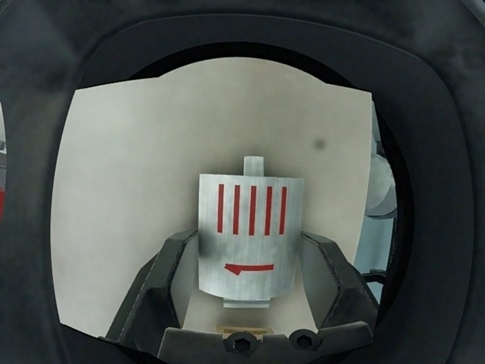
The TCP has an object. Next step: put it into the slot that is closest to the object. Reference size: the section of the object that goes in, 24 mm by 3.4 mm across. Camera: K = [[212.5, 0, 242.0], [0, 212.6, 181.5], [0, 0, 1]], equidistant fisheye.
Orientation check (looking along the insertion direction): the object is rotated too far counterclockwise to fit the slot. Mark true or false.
False

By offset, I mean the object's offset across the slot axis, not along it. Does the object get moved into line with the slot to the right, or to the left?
right

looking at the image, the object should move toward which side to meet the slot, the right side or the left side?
the right side

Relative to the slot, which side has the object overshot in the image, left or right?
Left

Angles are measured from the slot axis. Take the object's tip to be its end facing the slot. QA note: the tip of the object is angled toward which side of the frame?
Right

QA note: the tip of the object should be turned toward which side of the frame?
Left

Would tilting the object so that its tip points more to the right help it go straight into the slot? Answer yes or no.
no

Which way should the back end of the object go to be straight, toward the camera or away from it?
Away from the camera, by 8°.

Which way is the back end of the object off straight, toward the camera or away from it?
Toward the camera, by 8°.

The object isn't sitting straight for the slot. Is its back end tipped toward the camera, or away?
Toward
